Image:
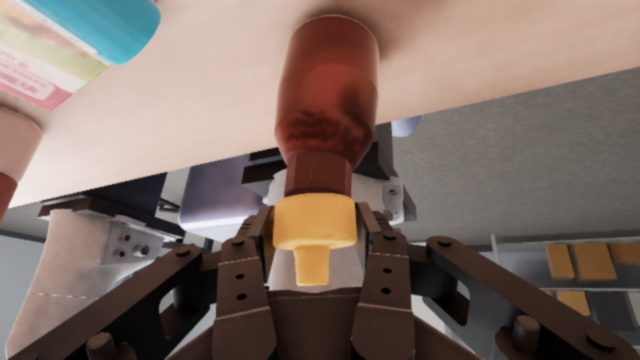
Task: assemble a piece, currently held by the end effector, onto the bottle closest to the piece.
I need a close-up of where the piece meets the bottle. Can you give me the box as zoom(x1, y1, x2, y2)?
zoom(210, 140, 390, 320)
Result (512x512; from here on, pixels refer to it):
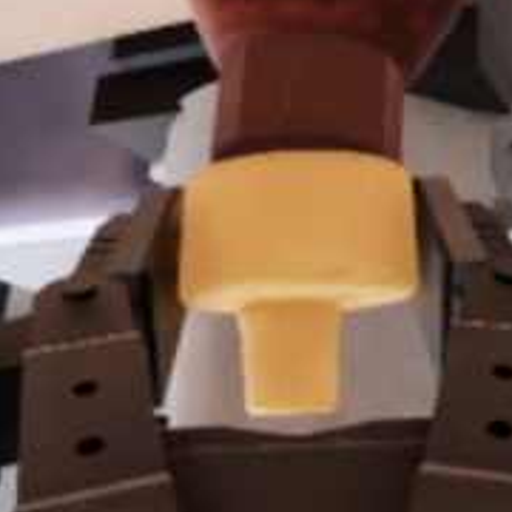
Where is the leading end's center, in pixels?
[298, 179]
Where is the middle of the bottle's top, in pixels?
[304, 168]
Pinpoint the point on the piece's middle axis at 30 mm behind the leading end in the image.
[305, 354]
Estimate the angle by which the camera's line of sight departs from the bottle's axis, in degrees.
70°
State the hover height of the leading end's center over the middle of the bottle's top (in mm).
3.5 mm
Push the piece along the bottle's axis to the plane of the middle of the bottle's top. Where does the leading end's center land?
[299, 161]
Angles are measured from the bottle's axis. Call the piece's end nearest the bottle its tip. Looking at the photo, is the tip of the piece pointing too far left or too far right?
It's pointing too far left.
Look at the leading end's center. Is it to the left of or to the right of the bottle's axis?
left
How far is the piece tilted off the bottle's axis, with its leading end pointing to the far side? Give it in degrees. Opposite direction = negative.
-5
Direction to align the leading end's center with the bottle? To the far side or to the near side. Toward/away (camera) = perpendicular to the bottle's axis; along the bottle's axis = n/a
far side
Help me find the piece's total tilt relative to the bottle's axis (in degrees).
8°
